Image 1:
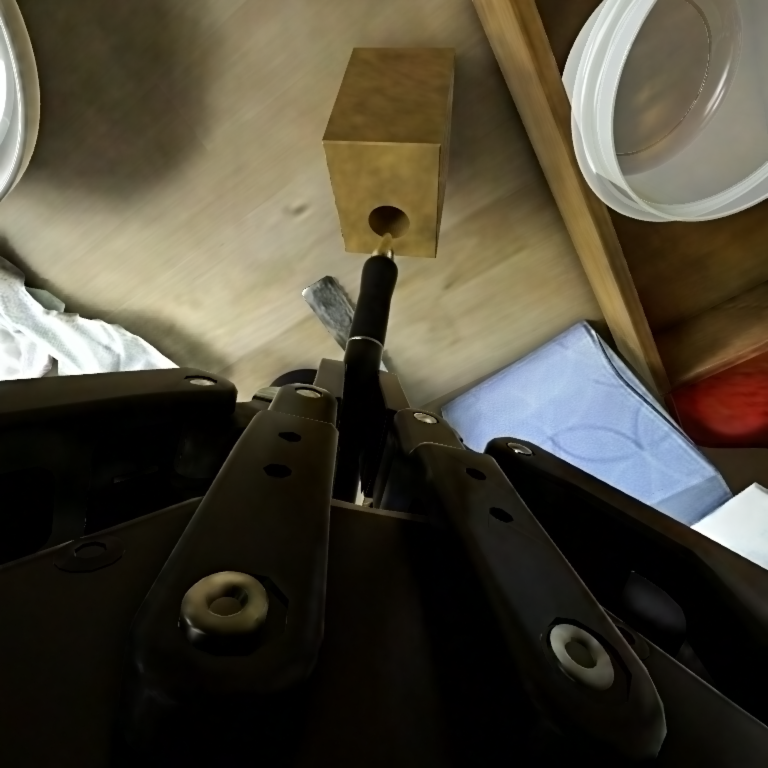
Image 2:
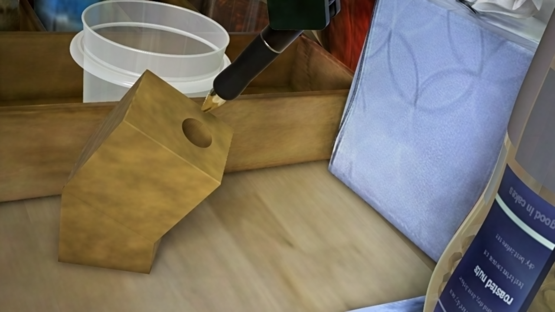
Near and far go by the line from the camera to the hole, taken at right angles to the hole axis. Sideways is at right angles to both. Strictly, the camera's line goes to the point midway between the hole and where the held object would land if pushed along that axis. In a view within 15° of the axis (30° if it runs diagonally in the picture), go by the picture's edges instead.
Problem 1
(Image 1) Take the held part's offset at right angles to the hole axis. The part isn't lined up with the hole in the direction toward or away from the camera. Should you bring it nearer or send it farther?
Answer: Farther
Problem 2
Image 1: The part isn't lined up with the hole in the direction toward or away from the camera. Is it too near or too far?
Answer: Too near
